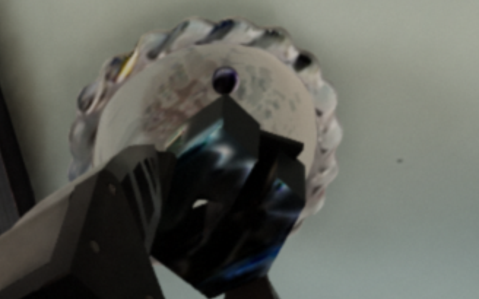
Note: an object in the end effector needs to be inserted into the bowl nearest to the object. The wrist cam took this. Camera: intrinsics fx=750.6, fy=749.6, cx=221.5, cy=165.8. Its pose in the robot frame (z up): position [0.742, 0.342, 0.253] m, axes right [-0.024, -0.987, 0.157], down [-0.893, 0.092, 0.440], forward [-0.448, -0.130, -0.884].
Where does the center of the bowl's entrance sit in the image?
[208, 155]
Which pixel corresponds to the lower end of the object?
[222, 185]
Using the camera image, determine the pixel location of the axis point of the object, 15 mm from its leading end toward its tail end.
[217, 216]
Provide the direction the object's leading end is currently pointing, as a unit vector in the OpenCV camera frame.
[0.09, -0.57, 0.82]
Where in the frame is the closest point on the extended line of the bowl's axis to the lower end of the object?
[218, 185]
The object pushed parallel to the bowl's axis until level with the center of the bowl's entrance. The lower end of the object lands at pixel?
[211, 155]
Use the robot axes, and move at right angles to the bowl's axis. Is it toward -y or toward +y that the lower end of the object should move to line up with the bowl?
+y
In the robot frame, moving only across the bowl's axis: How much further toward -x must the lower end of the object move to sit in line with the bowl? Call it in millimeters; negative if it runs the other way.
0
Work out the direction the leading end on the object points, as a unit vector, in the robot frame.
[0.14, -0.25, -0.96]
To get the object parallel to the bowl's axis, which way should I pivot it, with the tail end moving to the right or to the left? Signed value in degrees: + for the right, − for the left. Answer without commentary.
16
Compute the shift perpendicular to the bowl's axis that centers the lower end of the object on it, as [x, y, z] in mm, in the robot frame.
[-0.1, 1.0, 0.0]
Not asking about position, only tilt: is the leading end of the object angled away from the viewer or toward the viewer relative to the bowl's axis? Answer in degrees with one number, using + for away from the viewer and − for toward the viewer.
-5
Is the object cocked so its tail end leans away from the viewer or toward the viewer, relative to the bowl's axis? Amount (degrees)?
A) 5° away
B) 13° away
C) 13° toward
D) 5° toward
A
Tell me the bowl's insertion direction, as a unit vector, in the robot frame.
[0.00, 0.00, -1.00]
